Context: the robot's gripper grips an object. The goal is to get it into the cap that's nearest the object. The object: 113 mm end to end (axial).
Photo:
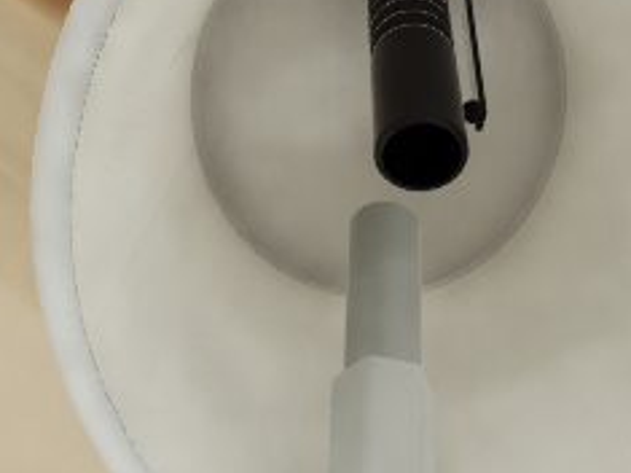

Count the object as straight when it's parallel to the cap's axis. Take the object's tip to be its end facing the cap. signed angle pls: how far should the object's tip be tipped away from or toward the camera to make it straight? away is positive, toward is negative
-4°

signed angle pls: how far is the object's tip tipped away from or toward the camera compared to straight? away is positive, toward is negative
+4°

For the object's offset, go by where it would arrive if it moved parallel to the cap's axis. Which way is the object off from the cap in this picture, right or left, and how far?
Left, 5.4 mm

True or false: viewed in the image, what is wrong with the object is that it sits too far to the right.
False

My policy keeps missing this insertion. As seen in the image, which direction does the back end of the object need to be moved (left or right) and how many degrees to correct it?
Right, 3 degrees

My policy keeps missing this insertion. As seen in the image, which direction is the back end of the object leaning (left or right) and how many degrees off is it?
Left, 3 degrees

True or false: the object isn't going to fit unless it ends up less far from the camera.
True
